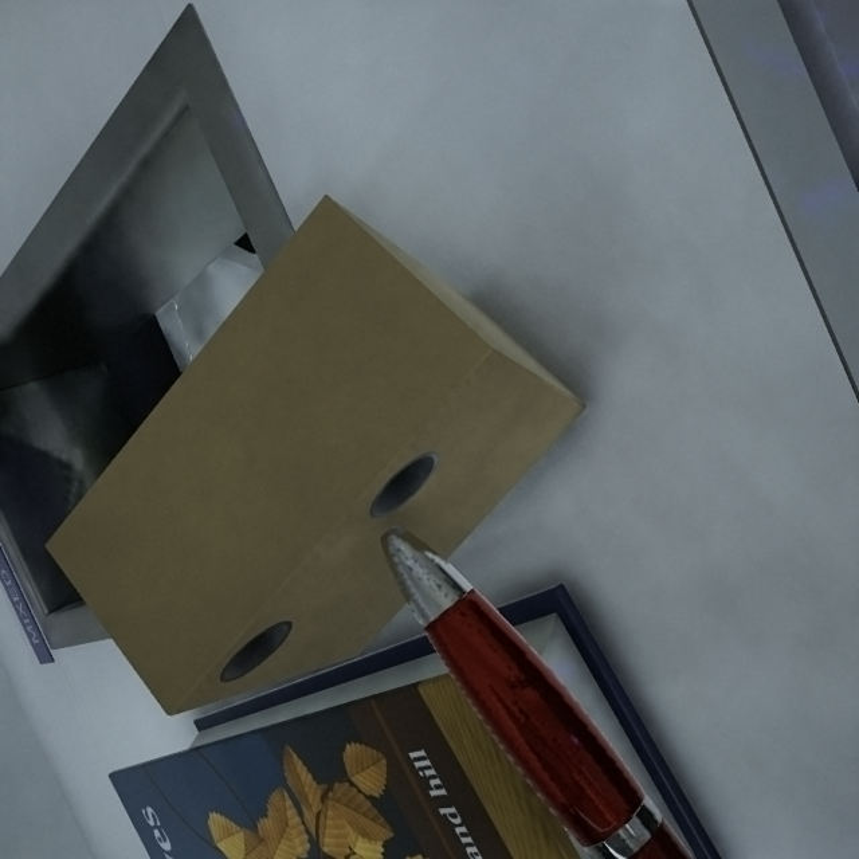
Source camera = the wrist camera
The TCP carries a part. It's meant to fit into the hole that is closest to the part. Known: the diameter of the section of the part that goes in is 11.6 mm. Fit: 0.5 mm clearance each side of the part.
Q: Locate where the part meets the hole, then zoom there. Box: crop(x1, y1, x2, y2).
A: crop(230, 440, 580, 790)
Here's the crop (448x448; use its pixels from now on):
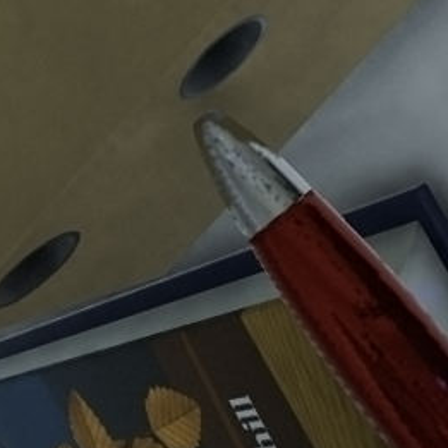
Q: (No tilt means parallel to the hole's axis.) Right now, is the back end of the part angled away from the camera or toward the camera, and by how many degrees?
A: Away from the camera, 9.2 degrees
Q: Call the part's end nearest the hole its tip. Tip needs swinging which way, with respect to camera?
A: Away from the camera.
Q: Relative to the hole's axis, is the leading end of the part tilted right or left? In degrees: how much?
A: Right, 4.6°
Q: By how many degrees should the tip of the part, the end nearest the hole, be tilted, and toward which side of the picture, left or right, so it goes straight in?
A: 4.6° to the left
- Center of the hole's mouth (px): (224, 57)
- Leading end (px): (203, 116)
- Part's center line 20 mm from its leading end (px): (306, 248)
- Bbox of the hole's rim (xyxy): [185, 20, 261, 93]
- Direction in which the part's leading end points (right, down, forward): [-0.62, -0.76, 0.19]
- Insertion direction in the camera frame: [-0.66, -0.67, 0.34]
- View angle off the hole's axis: 71.9°
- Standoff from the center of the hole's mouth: 3.7 mm
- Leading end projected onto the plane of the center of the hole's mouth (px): (183, 95)
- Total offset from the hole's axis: 6.9 mm
